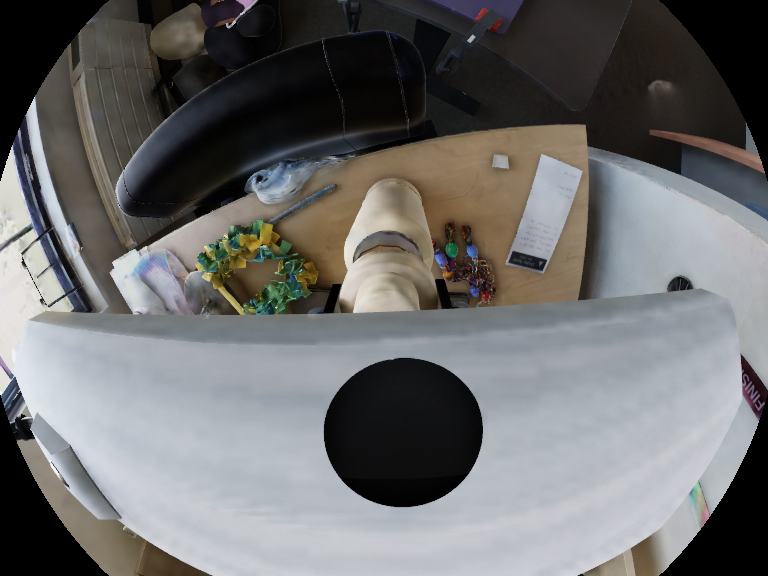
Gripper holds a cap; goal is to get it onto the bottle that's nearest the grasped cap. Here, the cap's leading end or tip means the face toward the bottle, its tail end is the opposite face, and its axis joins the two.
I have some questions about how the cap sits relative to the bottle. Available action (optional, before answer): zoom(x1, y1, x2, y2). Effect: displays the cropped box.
zoom(310, 190, 460, 340)
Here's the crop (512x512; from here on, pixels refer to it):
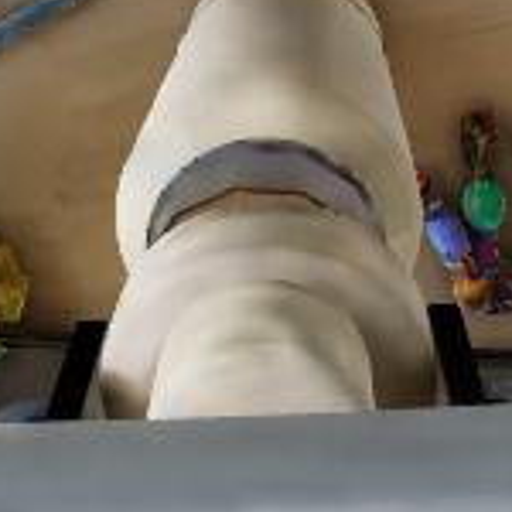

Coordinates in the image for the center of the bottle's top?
(262, 299)

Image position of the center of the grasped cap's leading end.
(271, 342)

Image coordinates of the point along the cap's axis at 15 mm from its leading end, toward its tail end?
(269, 381)

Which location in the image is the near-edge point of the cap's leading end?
(283, 199)

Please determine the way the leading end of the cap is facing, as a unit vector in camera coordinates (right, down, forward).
[0.04, -0.54, 0.84]

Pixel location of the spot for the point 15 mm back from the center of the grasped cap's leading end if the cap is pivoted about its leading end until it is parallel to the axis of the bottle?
(268, 381)

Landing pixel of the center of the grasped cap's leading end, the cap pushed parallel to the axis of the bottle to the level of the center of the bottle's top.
(276, 276)

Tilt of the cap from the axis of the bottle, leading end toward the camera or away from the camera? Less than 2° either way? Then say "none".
none

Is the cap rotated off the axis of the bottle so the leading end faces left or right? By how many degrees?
0.6° left

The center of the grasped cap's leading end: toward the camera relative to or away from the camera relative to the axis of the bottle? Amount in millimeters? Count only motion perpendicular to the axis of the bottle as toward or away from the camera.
7.1 mm toward
